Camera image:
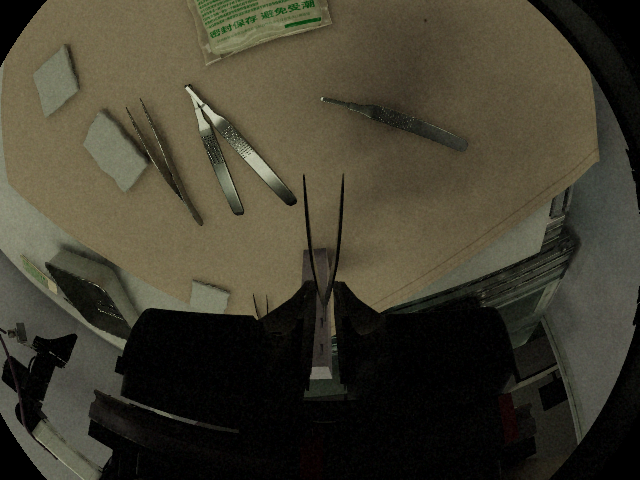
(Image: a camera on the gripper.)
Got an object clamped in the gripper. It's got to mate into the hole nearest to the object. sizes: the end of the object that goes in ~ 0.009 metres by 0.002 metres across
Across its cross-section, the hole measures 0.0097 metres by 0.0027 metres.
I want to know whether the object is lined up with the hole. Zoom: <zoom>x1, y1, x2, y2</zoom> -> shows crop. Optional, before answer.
<zoom>270, 250, 370, 350</zoom>
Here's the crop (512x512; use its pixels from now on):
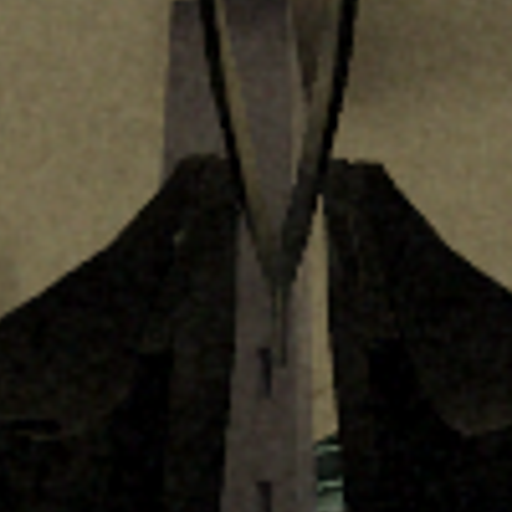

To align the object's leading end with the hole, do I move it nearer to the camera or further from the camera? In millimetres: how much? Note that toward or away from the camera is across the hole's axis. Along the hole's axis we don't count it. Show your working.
Leading end at (279, 351), hole at (263, 372)
Gap along the axis ≈ 10.0 mm
Pushed straight in, it lands at (286, 380)
Its miss has a component of 12.9 px nearer to the camera
Scale that way ≈ 5.51 px/mm
Offset = 12.9 / 5.51 = 2.3 mm
Final answer: 2.3 mm further

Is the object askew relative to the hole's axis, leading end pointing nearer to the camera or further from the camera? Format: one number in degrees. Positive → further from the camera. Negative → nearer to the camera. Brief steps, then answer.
Leading end at (279, 351)
50 mm back along its center line: (277, 218)
If it were straight, that would be at (233, 154)
The difference has a component of 66.6 px nearer to the camera
At about 6.79 px/mm, that's 66.6 / 6.79 = 9.8 mm
Its tail end leans asin(9.8 / 50) = 11° that way, so its leading end points further from the camera
Final answer: 11

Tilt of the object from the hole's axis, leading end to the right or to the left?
left

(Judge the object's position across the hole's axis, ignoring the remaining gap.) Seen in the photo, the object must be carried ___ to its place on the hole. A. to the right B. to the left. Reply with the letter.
B

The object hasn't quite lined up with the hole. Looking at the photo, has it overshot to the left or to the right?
It has overshot to the right.

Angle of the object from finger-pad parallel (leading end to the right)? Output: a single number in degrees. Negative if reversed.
-1
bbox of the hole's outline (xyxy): [254, 346, 272, 400]
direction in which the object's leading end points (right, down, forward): [0.02, 0.59, 0.81]
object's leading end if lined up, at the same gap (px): (255, 343)
